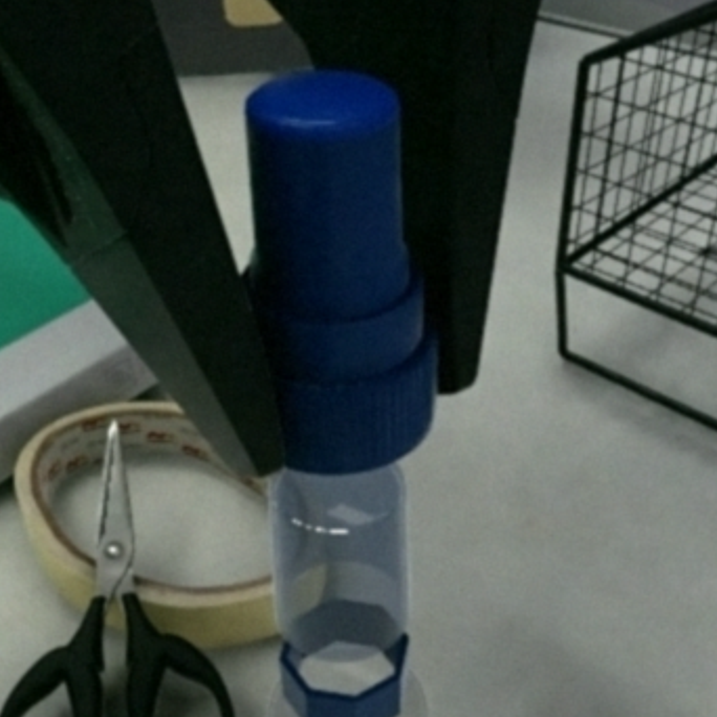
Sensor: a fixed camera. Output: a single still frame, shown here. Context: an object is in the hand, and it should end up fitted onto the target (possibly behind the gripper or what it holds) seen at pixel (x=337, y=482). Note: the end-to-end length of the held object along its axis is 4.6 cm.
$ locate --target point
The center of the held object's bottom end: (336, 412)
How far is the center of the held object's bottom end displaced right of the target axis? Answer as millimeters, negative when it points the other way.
0.3
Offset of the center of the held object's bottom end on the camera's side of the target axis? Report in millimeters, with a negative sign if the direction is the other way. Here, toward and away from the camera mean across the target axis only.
-3.3
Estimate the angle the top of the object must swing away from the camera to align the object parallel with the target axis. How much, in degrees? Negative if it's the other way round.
-0.7
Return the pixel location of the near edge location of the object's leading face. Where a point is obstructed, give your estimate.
(339, 477)
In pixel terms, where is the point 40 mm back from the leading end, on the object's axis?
(323, 139)
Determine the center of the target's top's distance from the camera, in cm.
14.3 cm
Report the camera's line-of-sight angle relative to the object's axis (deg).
52.3°
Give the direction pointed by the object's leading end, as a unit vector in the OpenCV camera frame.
[0.02, 0.76, 0.65]
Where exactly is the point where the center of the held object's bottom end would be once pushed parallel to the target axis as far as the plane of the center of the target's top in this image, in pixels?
(339, 467)
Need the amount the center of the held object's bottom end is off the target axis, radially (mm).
3.3 mm
